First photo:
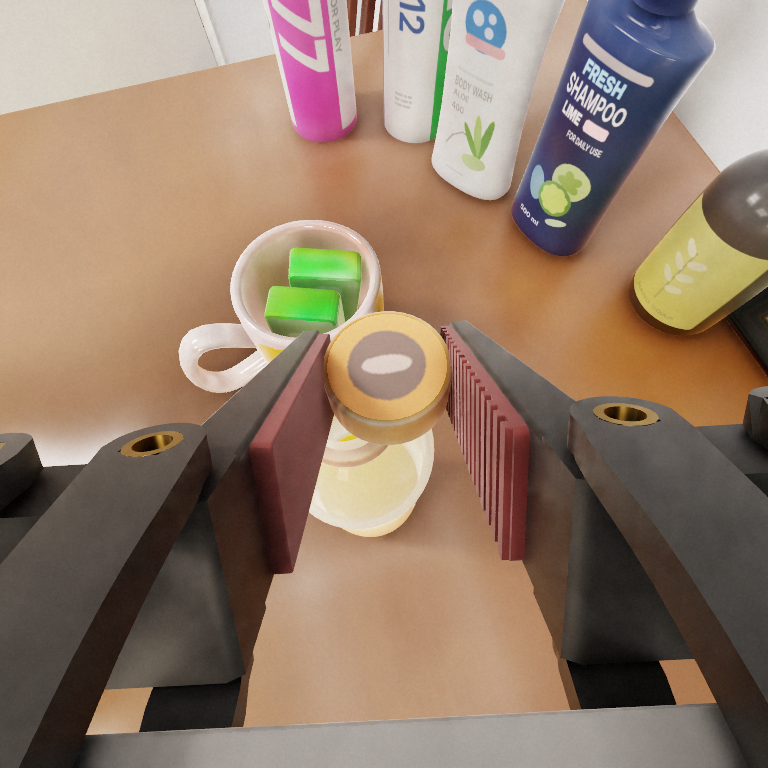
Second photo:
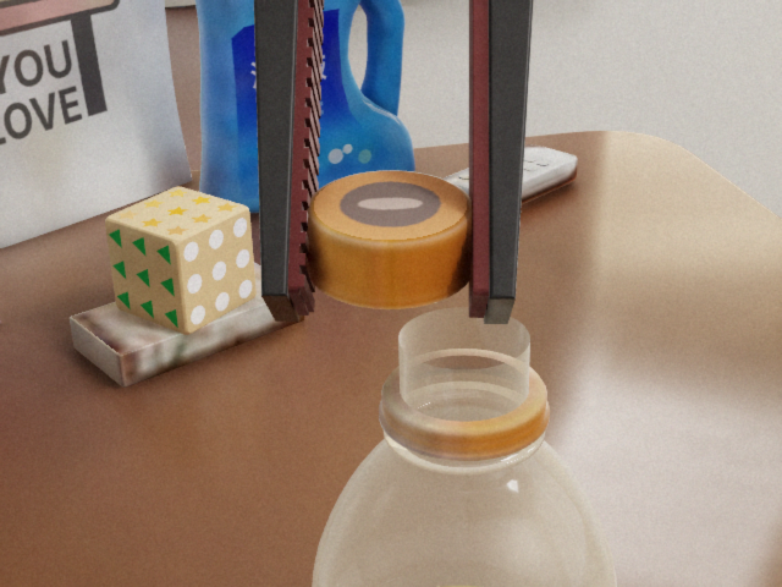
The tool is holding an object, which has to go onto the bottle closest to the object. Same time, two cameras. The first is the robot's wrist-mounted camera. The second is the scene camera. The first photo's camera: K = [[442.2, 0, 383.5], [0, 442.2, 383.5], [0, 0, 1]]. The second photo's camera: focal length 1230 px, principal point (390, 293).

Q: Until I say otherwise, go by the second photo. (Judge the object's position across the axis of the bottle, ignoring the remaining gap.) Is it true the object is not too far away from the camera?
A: No

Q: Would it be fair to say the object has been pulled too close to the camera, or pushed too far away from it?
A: pushed

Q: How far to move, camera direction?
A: 2.5 mm toward the camera.

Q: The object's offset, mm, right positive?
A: -14.3 mm

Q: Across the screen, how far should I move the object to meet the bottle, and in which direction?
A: 14.3 mm to the right

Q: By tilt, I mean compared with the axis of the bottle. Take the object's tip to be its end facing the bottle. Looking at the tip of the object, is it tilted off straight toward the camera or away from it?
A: Away

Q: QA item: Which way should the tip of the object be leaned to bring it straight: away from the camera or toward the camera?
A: The tip should be leaned 5° toward the camera.
